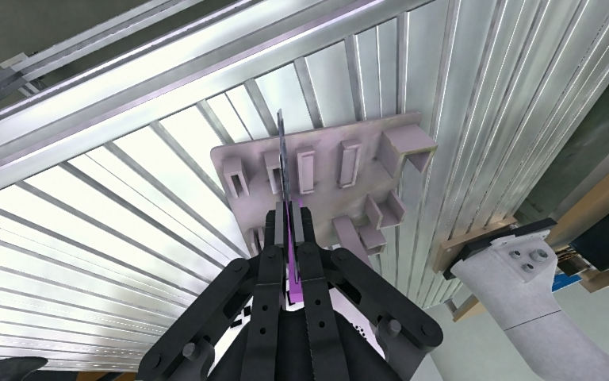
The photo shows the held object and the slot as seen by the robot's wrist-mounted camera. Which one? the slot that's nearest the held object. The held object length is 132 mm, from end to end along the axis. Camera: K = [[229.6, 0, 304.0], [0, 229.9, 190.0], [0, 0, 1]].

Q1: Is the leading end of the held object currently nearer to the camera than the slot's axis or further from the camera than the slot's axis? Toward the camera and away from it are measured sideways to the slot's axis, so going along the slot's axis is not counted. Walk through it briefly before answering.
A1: Leading end at (296, 269), slot at (296, 266)
Gap along the axis ≈ 7.5 mm
Pushed straight in, it lands at (297, 273)
Its miss has a component of 6.6 px nearer to the camera
Scale that way ≈ 1.06 px/mm
Offset = 6.6 / 1.06 = 6.2 mm
Final answer: nearer

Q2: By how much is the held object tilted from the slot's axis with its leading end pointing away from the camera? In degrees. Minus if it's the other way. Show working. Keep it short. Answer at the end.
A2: If it were straight, the held object would be seen about 25° from end-on
It's seen about 47° from end-on
Its back end leans 47 - 25 = 22° further from the camera, so its leading end points nearer to the camera
Final answer: -22

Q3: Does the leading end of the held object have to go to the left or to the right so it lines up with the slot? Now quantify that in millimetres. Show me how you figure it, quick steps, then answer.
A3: Leading end at (296, 269), slot at (296, 266)
Gap along the axis ≈ 7.5 mm
Pushed straight in, it lands at (297, 273)
Its miss has a component of 0.0 px to the right
Scale that way ≈ 1.1 px/mm
Offset = 0.0 / 1.1 = 0.0 mm
Final answer: 0.0 mm

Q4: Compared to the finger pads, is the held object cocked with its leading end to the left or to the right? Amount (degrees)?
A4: 0°
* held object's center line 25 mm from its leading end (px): (294, 246)
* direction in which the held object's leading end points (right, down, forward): [0.07, 0.91, 0.42]
